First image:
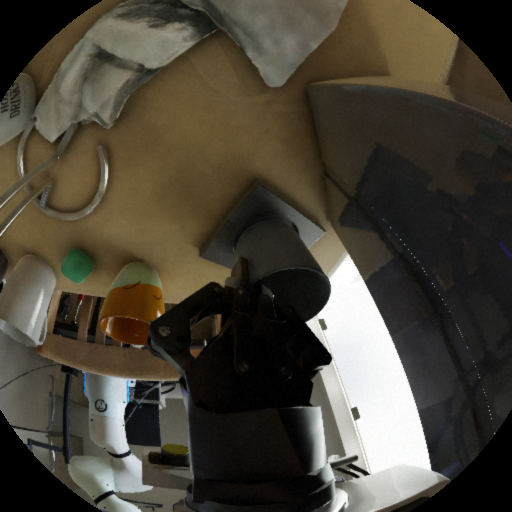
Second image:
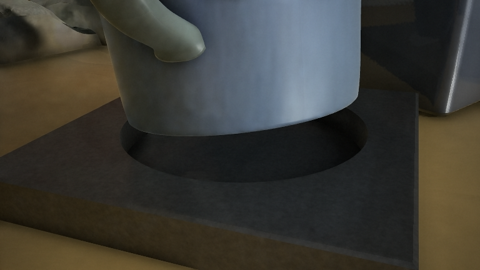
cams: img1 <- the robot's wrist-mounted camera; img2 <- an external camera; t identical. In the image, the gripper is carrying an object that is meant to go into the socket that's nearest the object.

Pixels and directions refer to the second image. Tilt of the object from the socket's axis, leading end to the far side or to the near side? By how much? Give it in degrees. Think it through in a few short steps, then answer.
If it were straight, the object would be seen about 71° from end-on
It's seen about 78° from end-on
Its tail end leans 78 - 71 = 7° to the far side, so its leading end points to the near side
=> Near side, 7°
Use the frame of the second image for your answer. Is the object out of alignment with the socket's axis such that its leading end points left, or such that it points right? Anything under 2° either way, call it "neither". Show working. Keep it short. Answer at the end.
Leading end at (242, 103)
30 mm back along its center line: (231, 14)
If it were straight, that would be at (240, 14)
The difference has a component of 9.5 px left
At about 3.08 px/mm, that's 9.5 / 3.08 = 3.1 mm
Its tail end leans asin(3.1 / 30) = 6° that way, so its leading end points right
=> Right
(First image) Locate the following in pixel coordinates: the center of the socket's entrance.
(267, 243)
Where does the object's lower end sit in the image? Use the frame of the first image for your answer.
(268, 248)
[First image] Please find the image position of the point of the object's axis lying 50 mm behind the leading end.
(277, 275)
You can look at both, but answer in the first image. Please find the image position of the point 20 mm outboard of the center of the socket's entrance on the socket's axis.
(271, 255)
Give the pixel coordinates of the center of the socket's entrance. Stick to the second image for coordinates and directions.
(243, 123)
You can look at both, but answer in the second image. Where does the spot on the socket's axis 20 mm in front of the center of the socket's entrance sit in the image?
(242, 68)
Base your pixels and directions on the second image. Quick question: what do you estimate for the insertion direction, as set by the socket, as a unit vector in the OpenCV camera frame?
[0.02, 0.92, 0.39]
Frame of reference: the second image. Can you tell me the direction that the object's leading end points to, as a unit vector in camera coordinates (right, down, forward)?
[0.12, 0.96, 0.27]
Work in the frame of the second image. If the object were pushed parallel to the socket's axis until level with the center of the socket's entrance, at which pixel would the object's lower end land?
(242, 124)
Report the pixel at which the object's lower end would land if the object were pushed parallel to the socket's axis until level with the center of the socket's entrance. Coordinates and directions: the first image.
(266, 244)
